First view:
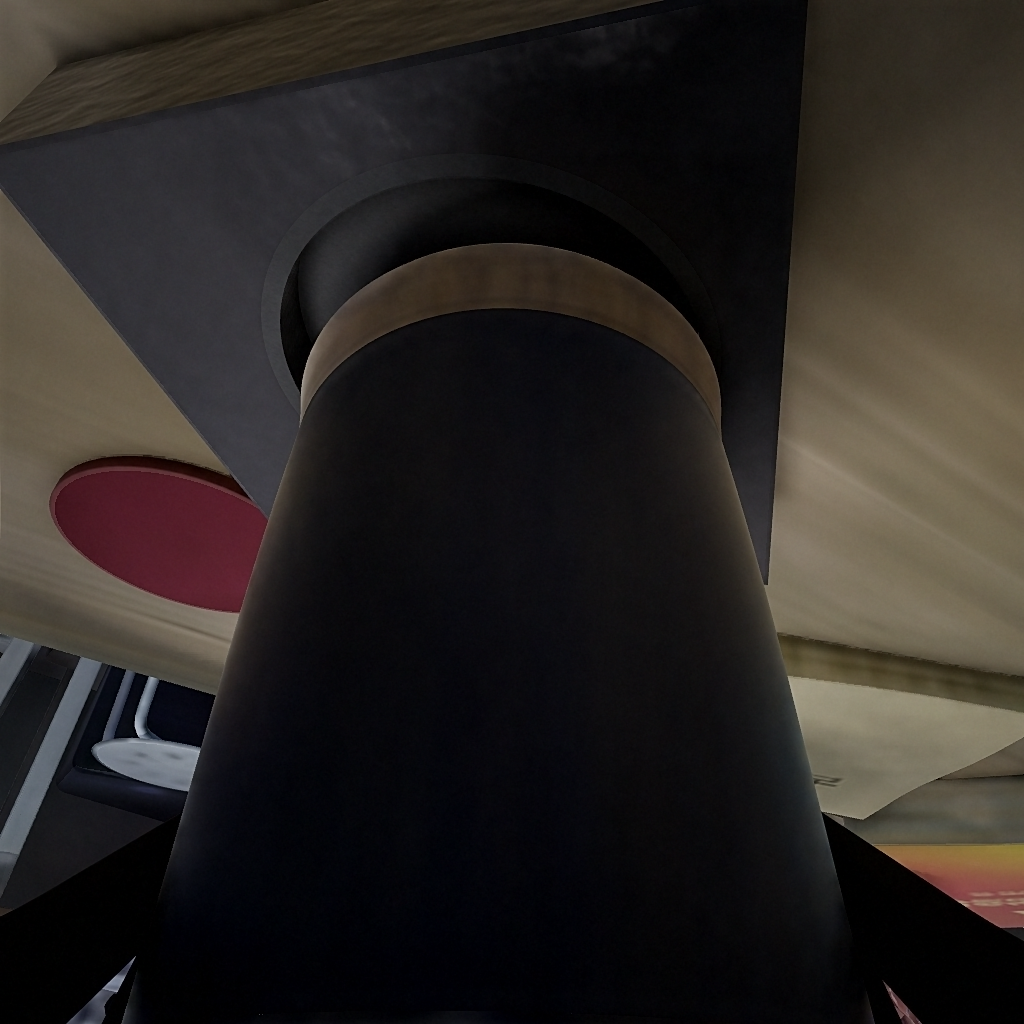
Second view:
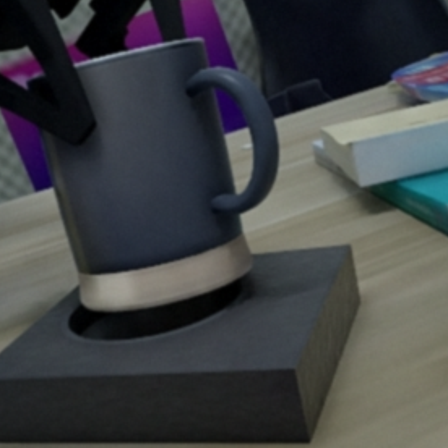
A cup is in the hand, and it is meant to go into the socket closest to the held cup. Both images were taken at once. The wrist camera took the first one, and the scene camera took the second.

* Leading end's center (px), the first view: (511, 426)
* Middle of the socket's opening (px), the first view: (489, 378)
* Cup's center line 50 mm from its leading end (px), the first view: (506, 643)
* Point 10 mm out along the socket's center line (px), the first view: (483, 414)
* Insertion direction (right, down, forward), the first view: [0.10, -0.80, 0.59]
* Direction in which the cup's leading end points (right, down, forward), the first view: [0.02, -0.76, 0.65]
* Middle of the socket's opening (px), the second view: (154, 301)
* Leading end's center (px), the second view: (168, 284)
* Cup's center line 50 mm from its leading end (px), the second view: (142, 181)
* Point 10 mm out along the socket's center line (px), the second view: (149, 282)
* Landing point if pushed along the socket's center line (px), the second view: (171, 297)
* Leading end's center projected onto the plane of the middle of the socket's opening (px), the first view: (514, 402)
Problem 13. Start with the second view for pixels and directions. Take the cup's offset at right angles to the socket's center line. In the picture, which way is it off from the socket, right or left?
right
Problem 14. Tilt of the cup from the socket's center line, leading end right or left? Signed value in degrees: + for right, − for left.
0
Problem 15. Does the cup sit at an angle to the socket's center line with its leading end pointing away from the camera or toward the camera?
Toward
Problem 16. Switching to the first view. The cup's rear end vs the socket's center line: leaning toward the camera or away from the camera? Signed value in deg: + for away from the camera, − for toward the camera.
-5
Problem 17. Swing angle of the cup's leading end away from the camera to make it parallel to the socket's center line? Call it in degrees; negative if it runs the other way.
-5
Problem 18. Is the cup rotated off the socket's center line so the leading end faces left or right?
Left
